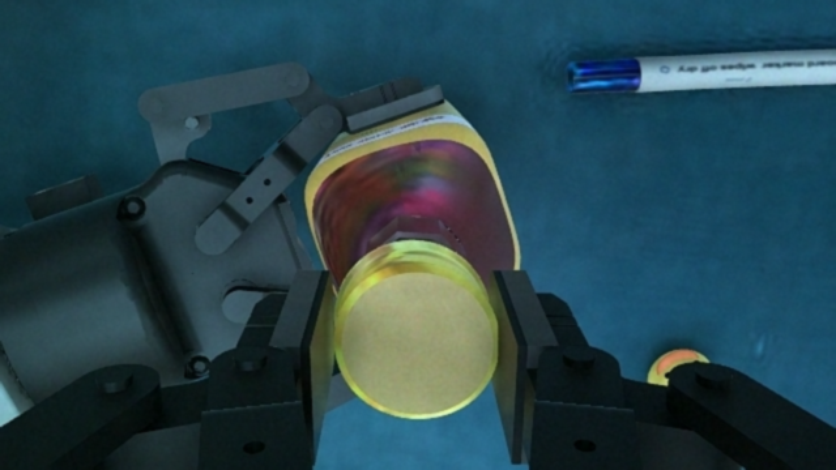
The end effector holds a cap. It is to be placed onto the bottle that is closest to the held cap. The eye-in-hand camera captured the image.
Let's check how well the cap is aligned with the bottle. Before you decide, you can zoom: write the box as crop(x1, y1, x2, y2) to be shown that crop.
crop(300, 160, 530, 390)
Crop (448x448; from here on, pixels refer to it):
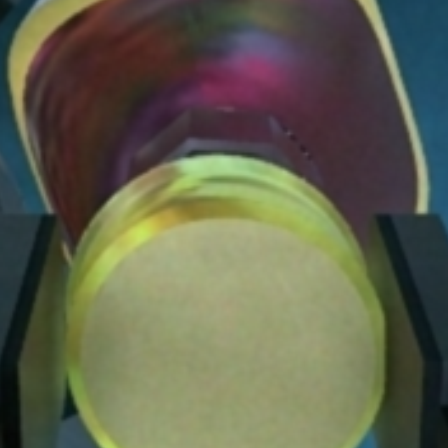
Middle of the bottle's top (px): (223, 240)
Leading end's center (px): (218, 300)
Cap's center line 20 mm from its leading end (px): (222, 350)
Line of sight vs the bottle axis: 17°
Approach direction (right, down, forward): [-0.02, -0.23, 0.97]
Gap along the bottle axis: 25 mm
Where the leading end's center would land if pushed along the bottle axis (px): (215, 235)
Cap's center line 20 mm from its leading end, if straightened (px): (221, 367)
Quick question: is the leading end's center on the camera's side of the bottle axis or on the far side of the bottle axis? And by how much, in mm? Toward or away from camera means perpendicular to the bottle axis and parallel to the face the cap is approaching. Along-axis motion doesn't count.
Camera's side, 1 mm
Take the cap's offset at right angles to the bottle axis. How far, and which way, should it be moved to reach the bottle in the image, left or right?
1 mm right
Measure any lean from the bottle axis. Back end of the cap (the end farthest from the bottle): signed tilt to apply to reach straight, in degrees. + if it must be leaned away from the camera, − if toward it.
5°
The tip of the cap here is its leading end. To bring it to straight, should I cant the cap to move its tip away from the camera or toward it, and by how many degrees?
Tip toward the camera, 5°
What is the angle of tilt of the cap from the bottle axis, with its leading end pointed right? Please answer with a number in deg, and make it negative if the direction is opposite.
-1
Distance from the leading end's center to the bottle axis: 1 mm
